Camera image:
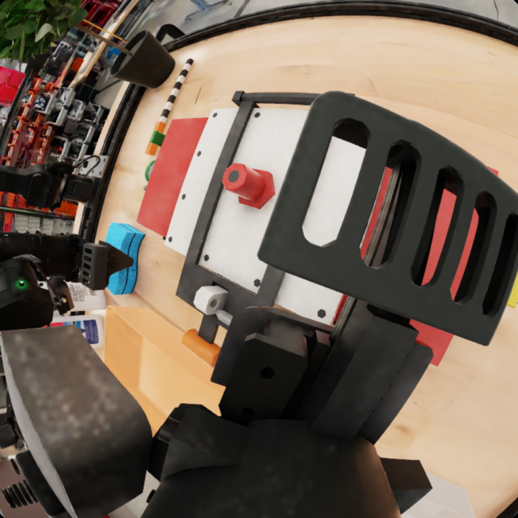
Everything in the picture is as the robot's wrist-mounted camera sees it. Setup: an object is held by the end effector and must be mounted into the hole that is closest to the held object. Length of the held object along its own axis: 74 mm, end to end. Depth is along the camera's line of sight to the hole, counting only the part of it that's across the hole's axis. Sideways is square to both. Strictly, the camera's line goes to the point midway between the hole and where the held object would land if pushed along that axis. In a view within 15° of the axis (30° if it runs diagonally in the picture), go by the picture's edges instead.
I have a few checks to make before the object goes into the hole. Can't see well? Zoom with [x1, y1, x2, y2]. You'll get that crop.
[170, 270, 270, 370]
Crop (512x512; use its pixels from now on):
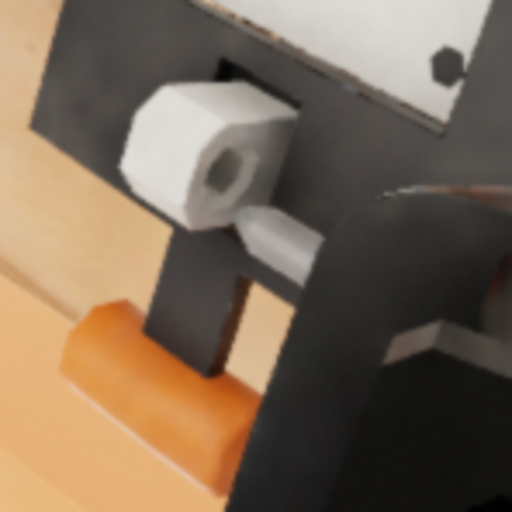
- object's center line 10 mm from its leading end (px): [297, 252]
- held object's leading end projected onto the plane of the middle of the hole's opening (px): [208, 196]
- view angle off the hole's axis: 57.3°
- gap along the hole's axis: 6 mm
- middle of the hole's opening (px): [229, 175]
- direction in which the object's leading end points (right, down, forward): [-0.80, -0.34, 0.49]
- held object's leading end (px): [239, 215]

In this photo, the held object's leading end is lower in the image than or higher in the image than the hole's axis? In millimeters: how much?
4 mm lower

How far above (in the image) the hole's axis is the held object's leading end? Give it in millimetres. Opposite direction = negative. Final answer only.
-4
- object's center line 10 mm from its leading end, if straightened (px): [298, 252]
